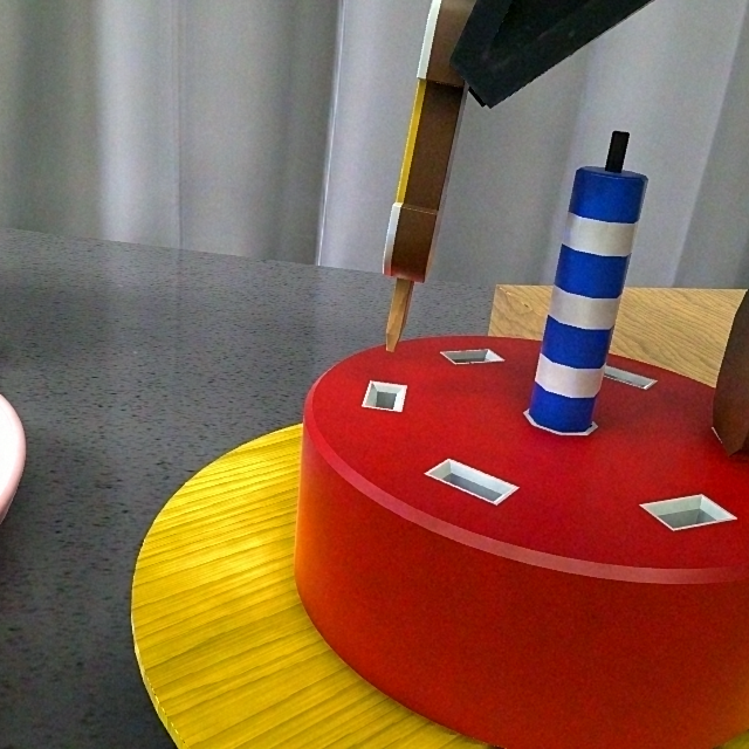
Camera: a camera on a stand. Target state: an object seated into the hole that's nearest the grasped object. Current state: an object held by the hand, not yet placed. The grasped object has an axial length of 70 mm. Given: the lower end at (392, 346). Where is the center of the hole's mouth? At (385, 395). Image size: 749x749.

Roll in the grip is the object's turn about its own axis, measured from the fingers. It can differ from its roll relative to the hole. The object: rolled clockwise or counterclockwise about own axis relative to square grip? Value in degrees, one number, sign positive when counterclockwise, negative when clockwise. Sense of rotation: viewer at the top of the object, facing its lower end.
1

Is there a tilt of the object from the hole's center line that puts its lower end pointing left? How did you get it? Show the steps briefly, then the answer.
Lower end at (392, 346)
50 mm back along its center line: (444, 88)
If it were straight, that would be at (421, 85)
The difference has a component of 22.8 px right
At about 5.58 px/mm, that's 22.8 / 5.58 = 4.1 mm
Its top leans asin(4.1 / 50) = 5° that way, so its lower end points left
=> Yes

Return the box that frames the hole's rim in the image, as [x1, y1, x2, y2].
[367, 383, 401, 409]

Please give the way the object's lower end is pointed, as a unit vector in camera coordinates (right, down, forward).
[-0.18, 0.91, 0.36]

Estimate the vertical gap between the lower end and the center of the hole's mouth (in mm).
10.8

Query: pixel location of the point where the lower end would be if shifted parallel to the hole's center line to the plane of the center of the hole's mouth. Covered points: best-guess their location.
(386, 395)
